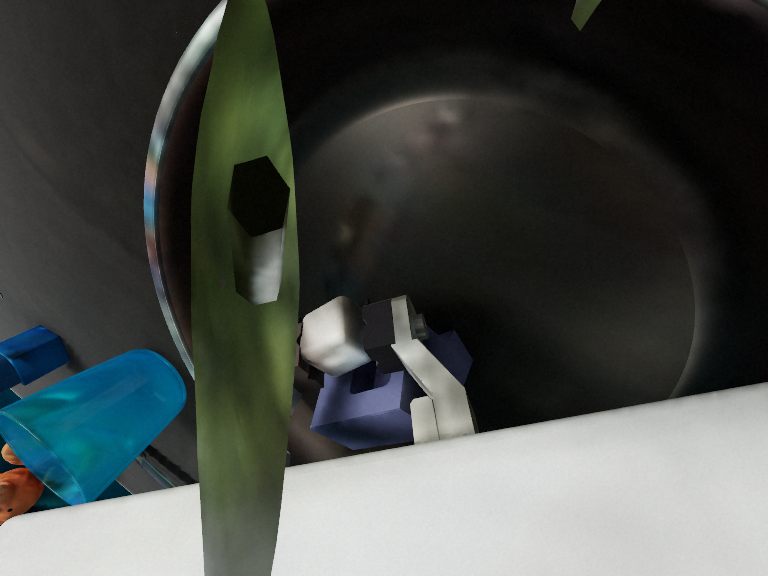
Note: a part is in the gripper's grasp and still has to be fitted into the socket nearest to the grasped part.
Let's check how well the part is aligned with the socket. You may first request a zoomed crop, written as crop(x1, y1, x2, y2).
crop(280, 290, 430, 440)
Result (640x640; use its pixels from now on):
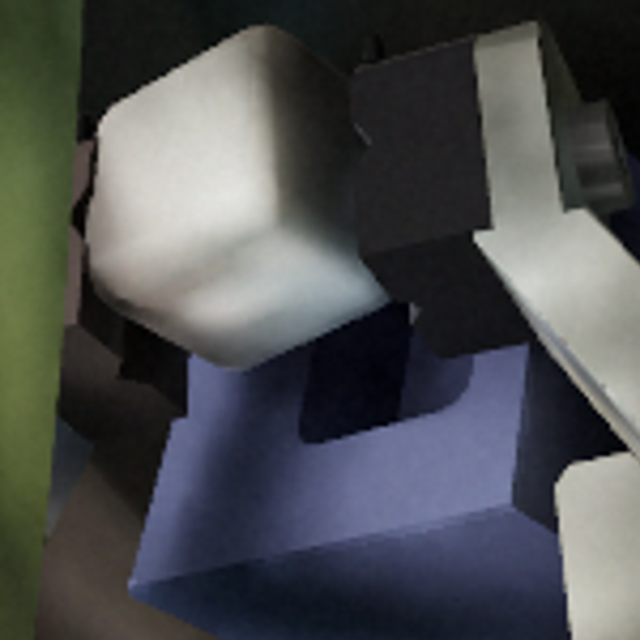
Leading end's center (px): (328, 251)
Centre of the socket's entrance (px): (395, 320)
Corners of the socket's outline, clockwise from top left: (334, 250), (497, 190), (467, 403), (292, 451)
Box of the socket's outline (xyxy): [292, 190, 497, 451]
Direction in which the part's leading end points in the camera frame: [0.60, 0.52, 0.61]
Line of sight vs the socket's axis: 54°
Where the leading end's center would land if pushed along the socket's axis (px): (404, 303)
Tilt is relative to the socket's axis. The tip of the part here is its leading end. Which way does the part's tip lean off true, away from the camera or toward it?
Away
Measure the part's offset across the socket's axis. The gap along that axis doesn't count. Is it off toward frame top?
Yes
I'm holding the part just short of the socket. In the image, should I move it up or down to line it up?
down
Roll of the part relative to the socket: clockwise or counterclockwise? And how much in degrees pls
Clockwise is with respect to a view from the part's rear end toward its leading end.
Counterclockwise, 10°
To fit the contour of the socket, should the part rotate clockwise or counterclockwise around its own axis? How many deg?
Clockwise, 10°
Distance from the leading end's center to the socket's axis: 1.6 mm
